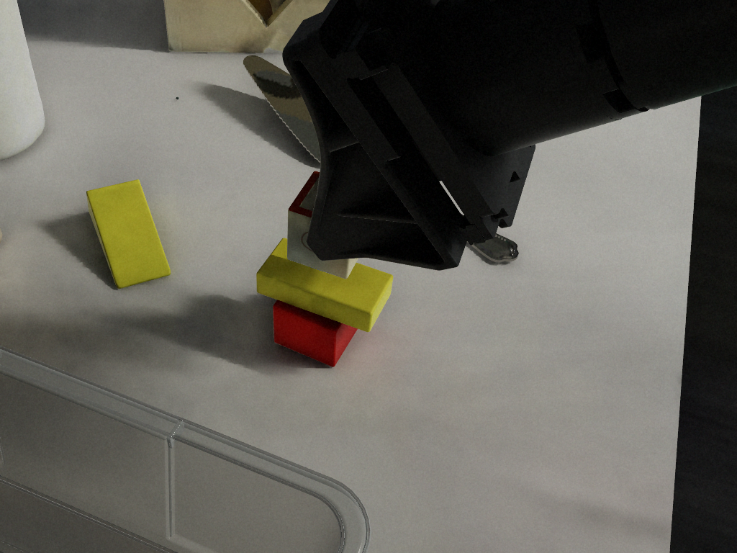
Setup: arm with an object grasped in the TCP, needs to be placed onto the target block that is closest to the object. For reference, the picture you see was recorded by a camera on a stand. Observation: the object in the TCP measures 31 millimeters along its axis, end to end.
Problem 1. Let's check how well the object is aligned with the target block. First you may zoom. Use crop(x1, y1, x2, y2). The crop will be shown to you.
crop(160, 130, 440, 410)
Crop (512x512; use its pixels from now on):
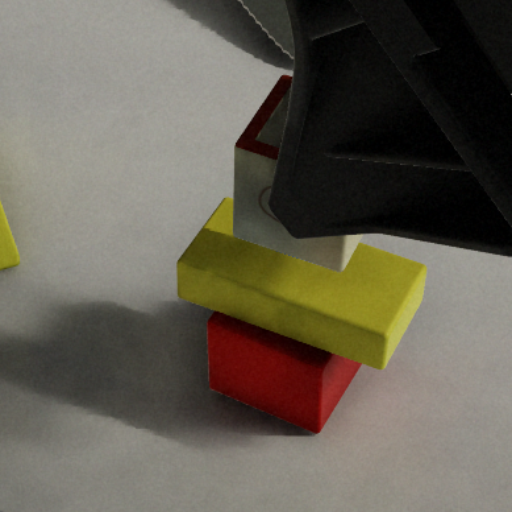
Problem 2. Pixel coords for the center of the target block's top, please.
(303, 262)
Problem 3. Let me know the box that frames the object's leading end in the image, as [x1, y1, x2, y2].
[230, 164, 384, 275]
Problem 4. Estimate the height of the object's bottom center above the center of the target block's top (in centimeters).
1.91
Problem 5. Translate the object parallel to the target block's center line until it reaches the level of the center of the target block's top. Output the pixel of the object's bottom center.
(305, 270)
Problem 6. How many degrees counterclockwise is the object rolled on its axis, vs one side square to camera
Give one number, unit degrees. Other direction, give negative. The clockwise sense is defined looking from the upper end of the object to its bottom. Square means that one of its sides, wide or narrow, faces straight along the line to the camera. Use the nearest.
-18
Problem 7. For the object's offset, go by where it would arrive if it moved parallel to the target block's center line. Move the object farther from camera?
Yes
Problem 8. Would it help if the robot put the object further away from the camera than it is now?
Yes
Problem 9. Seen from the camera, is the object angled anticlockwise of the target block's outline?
Yes
